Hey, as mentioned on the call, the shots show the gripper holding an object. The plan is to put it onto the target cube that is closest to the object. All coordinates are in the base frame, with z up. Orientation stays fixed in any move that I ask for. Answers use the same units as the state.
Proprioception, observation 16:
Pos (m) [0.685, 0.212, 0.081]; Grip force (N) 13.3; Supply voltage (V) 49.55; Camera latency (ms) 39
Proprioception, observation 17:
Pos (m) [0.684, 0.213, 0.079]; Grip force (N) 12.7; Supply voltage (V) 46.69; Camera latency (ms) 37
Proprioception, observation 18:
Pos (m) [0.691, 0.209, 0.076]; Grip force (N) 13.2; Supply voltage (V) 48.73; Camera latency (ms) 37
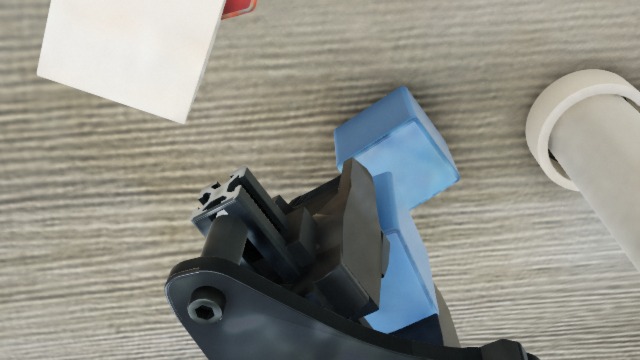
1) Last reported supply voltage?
48.73 V

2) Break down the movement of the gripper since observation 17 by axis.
[0.007, -0.004, -0.003]

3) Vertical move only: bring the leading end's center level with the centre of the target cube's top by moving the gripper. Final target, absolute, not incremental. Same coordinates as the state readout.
[0.691, 0.209, 0.038]
